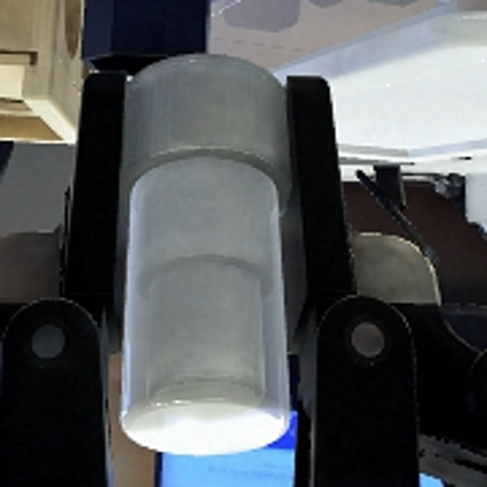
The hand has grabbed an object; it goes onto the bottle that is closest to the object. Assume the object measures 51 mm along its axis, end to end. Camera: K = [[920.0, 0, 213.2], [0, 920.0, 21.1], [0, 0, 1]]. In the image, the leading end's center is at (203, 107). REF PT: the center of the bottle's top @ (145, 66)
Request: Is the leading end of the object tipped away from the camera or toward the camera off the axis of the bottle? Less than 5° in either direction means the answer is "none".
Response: away

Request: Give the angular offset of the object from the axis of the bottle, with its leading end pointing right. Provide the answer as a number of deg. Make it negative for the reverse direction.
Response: -2

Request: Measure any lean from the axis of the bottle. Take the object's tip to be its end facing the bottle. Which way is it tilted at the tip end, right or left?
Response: left

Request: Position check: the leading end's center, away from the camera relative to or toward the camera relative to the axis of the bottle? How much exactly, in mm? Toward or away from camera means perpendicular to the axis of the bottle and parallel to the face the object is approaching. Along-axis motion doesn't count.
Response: Unclear from this view: probably between 6 mm toward and 4 mm away. I'd look again from closer, or from another side.

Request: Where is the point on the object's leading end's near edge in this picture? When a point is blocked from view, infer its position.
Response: (207, 52)

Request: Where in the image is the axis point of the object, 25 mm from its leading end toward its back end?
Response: (204, 244)

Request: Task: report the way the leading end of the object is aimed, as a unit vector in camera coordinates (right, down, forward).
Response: [-0.01, -0.74, 0.67]

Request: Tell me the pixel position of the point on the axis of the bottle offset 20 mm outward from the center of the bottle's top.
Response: (138, 186)

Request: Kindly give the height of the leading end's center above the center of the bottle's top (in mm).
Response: 7

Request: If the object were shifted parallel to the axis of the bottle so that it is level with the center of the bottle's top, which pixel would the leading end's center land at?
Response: (205, 66)

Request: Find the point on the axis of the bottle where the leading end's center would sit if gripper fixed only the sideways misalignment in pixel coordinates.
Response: (143, 106)
